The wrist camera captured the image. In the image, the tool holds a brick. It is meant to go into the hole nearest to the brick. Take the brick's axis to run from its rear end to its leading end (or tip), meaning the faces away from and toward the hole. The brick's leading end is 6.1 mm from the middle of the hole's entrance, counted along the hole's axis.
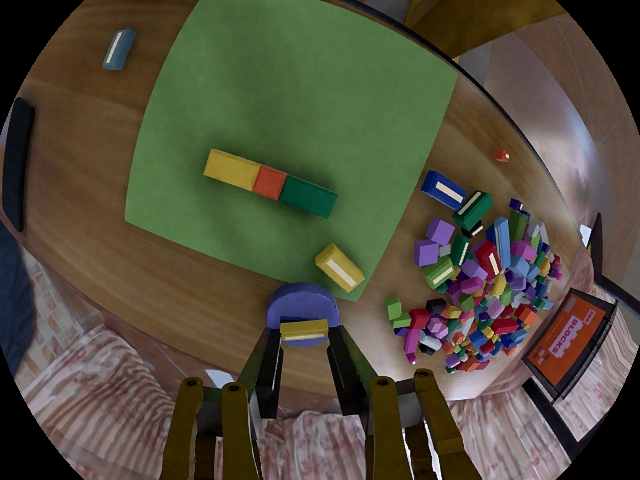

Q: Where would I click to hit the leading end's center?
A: [304, 325]

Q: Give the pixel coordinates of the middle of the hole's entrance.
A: [302, 322]

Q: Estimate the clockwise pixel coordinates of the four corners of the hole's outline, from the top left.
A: [280, 315], [326, 318], [324, 328], [279, 325]

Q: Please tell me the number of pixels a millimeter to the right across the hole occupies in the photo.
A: 1.4

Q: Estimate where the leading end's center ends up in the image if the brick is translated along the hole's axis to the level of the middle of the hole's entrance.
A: [303, 320]

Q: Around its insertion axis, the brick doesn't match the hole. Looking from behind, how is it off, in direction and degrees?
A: Counter-clockwise by 11.8°

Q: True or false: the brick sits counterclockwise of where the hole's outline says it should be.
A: True.

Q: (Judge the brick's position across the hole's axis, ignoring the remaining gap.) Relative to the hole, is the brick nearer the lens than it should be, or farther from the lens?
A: Nearer

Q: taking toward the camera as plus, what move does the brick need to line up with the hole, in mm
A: -2 mm

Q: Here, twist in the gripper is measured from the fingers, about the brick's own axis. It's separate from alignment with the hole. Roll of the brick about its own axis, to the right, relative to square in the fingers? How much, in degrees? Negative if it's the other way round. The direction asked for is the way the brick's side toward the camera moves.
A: -5.1
